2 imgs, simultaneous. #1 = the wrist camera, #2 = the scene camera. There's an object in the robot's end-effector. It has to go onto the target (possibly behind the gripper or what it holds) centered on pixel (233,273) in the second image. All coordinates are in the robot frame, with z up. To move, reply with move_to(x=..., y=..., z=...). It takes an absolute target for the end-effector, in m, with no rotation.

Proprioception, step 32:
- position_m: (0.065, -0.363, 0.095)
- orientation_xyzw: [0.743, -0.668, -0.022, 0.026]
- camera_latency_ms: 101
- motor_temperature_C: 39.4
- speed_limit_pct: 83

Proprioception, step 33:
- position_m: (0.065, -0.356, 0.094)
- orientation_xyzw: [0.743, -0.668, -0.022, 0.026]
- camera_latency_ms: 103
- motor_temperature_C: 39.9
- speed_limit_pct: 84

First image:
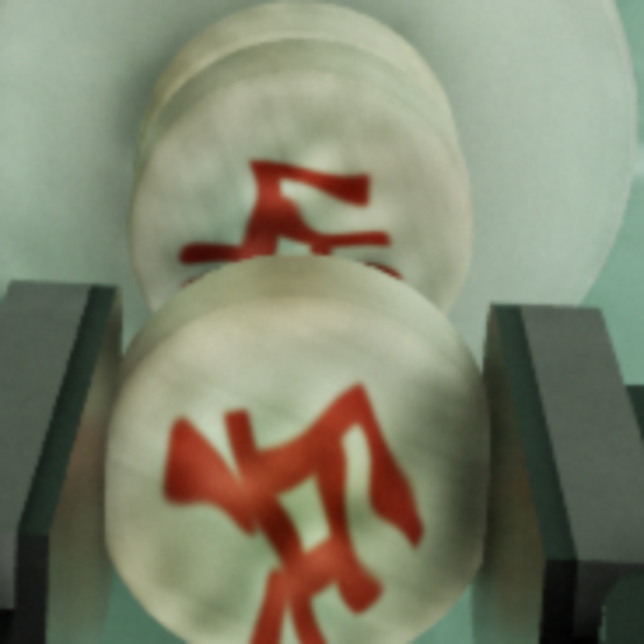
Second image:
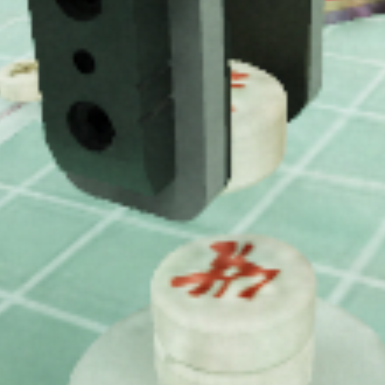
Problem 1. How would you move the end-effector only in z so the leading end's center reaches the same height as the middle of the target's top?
move_to(x=0.065, y=-0.356, z=0.075)
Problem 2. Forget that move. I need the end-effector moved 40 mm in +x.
move_to(x=0.105, y=-0.356, z=0.094)
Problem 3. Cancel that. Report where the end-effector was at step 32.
(0.065, -0.363, 0.095)
